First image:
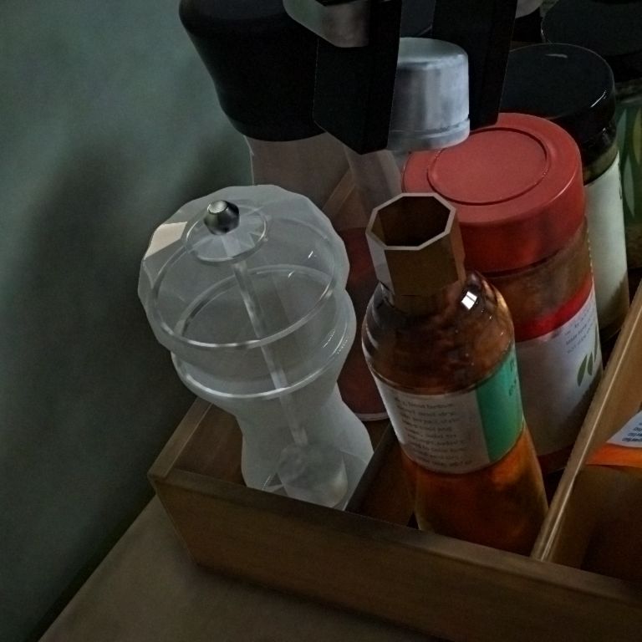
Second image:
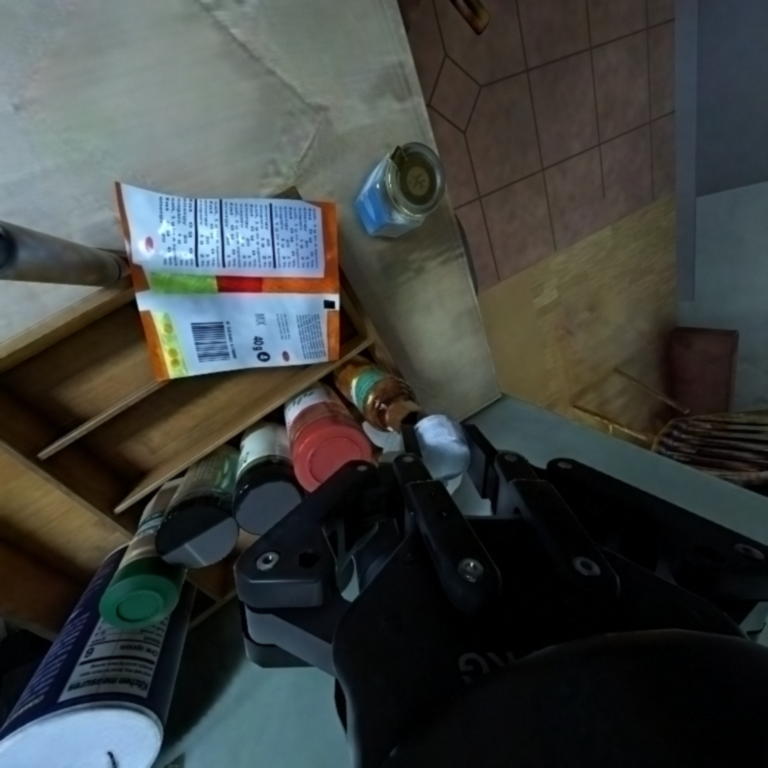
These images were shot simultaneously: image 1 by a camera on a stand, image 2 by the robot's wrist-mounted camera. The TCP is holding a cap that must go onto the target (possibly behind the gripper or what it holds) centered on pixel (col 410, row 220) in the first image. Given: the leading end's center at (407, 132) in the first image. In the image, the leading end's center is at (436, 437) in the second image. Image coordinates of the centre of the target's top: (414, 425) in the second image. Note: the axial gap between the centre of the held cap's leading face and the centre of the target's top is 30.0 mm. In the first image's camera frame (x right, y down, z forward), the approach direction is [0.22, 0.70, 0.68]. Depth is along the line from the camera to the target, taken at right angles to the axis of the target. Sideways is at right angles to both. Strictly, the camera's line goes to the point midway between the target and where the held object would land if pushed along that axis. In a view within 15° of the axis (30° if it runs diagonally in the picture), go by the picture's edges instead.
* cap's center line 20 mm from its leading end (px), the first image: (409, 50)
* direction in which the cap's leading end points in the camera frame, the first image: [0.01, 0.90, 0.44]
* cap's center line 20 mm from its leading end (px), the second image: (443, 460)
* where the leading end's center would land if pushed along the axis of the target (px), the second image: (412, 418)
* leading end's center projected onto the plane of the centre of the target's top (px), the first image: (427, 226)
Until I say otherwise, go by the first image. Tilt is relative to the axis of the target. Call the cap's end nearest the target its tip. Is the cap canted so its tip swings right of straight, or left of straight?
Left
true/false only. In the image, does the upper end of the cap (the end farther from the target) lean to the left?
false
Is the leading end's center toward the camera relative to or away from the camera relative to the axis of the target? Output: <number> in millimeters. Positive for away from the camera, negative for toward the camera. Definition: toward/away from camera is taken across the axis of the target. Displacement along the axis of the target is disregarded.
-3.6
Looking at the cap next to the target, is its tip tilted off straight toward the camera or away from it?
Its tip is tilted off toward the camera.
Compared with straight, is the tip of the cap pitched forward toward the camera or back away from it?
The tip is pitched forward toward the camera.
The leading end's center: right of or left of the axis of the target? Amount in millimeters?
right, 4.0 mm
